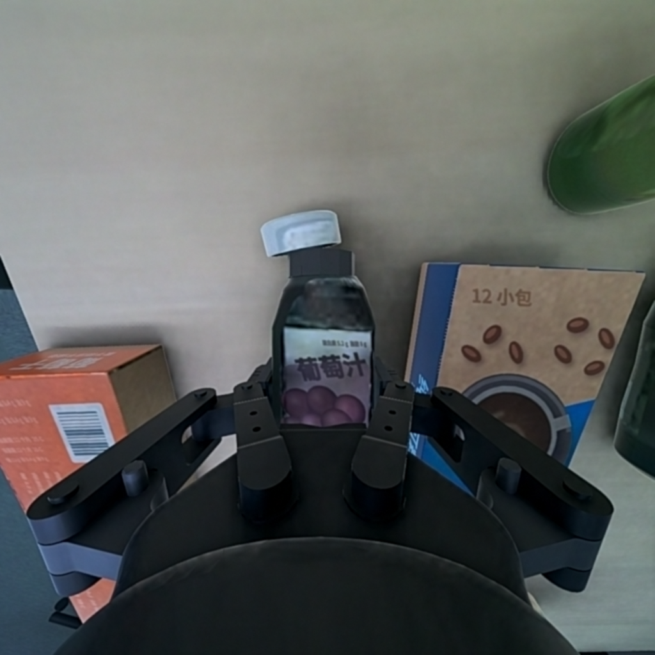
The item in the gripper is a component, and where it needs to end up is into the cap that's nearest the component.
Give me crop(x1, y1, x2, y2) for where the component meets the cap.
crop(190, 200, 450, 460)
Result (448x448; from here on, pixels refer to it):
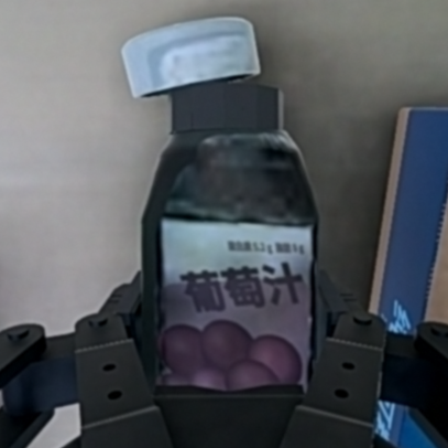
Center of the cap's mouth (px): [197, 85]
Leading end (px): [225, 93]
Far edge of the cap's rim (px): [199, 88]
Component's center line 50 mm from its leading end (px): [227, 246]
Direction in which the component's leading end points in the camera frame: [-0.01, -0.99, -0.12]
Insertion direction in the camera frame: [-0.18, -0.95, -0.26]
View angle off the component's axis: 80°
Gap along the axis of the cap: 5 mm
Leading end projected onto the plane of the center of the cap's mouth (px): [223, 79]
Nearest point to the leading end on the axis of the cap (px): [200, 99]
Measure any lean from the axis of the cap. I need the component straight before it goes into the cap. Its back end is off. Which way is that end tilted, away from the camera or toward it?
Toward the camera.
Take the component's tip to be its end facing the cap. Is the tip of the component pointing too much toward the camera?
No
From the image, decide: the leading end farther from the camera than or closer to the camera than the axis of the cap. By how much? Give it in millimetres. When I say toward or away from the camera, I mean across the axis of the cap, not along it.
Can't tell exactly from this view: probably between 10 mm closer and 12 mm farther. I'd look again from closer, or from another side.
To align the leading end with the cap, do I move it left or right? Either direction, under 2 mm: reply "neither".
Left
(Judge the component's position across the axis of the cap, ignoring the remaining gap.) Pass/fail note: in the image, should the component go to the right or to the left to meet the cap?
To the left
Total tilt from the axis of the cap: 13°
